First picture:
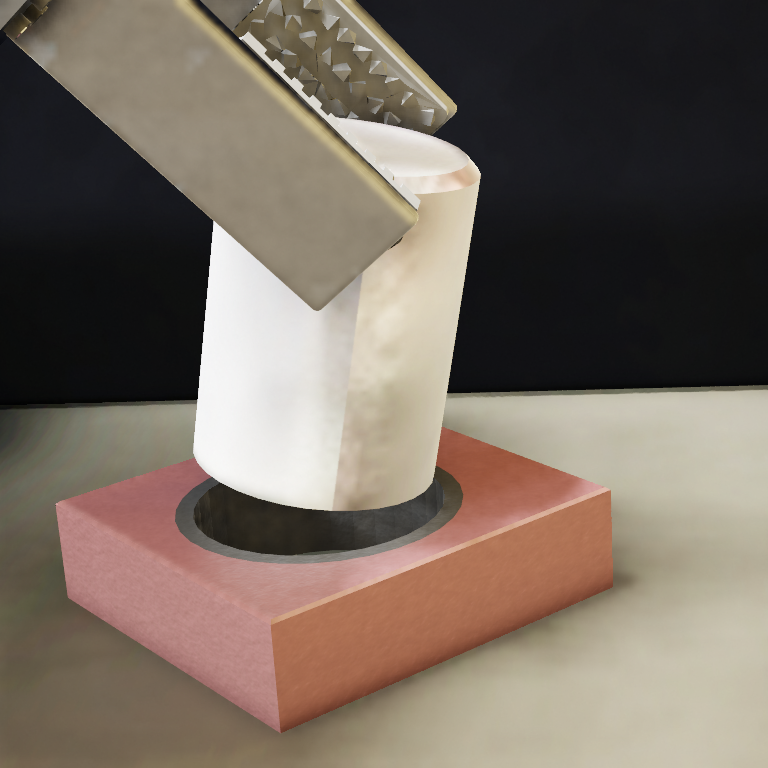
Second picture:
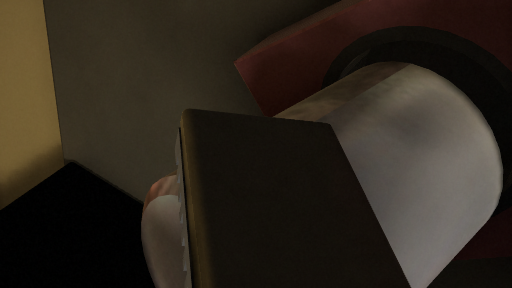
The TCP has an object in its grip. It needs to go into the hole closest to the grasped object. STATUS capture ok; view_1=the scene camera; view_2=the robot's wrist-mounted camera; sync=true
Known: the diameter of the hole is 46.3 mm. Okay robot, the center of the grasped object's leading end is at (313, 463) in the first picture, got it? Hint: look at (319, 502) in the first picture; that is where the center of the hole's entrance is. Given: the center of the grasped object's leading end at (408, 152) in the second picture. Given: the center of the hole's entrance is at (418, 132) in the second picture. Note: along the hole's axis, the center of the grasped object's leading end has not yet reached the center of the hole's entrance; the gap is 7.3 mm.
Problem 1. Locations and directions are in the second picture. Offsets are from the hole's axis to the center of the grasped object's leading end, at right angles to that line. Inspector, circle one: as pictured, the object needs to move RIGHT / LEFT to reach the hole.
Left
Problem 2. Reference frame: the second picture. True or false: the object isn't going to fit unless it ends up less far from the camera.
True
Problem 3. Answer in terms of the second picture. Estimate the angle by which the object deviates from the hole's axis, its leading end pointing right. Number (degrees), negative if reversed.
11
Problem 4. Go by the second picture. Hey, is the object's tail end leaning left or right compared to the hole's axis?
left
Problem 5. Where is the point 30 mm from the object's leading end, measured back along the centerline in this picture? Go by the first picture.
(332, 309)
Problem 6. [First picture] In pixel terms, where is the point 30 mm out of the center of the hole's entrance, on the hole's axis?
(306, 348)
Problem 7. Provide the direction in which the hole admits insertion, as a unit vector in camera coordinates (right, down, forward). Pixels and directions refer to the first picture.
[0.06, 0.94, 0.33]
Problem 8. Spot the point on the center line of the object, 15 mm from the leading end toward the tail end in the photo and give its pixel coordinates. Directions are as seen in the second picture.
(371, 182)
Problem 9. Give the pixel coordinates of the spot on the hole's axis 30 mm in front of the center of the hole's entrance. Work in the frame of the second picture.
(365, 205)
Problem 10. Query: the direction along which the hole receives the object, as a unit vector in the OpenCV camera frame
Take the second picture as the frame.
[0.54, -0.50, 0.67]
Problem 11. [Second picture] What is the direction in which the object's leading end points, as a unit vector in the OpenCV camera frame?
[0.69, -0.41, 0.60]
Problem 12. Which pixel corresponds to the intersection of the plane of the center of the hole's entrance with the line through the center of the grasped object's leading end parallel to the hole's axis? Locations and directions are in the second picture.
(420, 137)
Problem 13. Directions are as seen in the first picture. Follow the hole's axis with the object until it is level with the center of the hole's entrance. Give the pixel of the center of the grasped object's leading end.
(316, 500)
